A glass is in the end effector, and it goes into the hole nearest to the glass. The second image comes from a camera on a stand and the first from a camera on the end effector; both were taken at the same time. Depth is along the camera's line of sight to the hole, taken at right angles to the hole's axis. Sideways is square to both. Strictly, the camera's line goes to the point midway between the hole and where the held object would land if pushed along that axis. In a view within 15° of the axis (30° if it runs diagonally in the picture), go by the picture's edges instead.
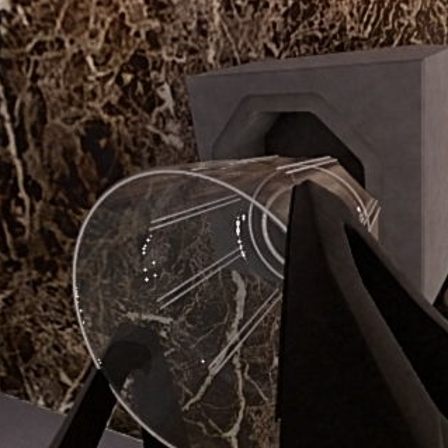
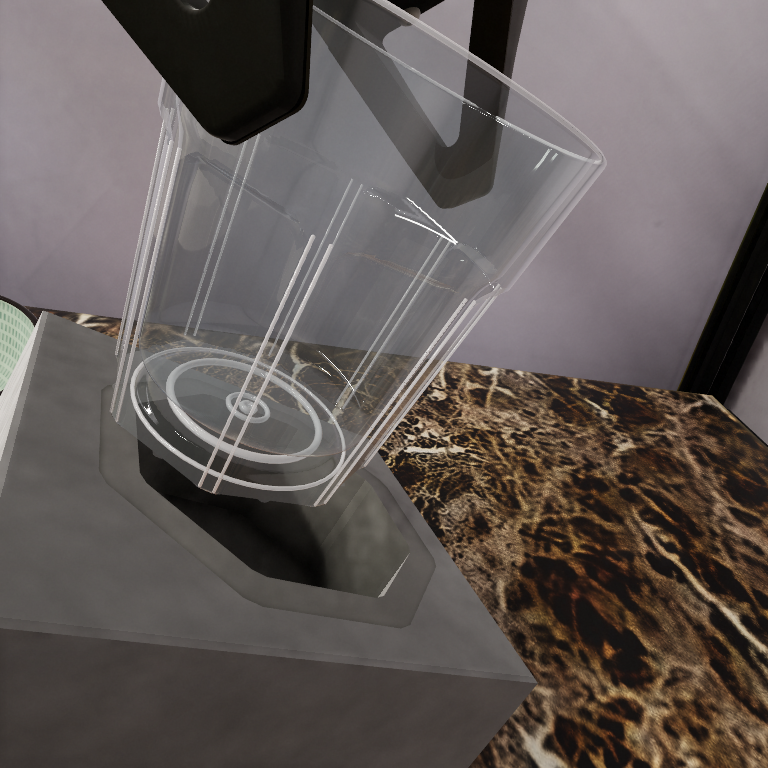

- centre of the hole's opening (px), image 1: (289, 190)
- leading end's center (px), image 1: (306, 227)
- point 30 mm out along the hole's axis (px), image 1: (251, 216)
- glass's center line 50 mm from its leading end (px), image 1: (254, 271)
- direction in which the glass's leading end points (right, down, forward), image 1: [0.45, -0.21, 0.87]
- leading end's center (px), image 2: (245, 412)
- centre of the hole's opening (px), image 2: (281, 481)
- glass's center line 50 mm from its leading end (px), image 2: (329, 235)
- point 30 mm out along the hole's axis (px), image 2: (344, 382)
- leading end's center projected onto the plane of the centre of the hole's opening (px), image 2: (229, 439)
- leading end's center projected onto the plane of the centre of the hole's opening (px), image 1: (315, 220)
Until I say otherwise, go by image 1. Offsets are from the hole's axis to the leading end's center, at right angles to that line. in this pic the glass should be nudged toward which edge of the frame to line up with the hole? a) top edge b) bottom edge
a
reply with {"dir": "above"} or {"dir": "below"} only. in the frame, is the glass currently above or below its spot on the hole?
{"dir": "below"}
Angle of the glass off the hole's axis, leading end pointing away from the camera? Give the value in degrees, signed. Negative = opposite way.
12
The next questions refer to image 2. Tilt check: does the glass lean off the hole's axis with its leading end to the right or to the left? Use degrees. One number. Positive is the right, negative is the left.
4
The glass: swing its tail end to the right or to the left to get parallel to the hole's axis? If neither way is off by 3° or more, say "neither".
right
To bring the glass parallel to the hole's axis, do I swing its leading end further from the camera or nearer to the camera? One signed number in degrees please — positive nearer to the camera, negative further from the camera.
11
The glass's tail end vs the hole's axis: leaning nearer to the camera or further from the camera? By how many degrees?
nearer, 11°
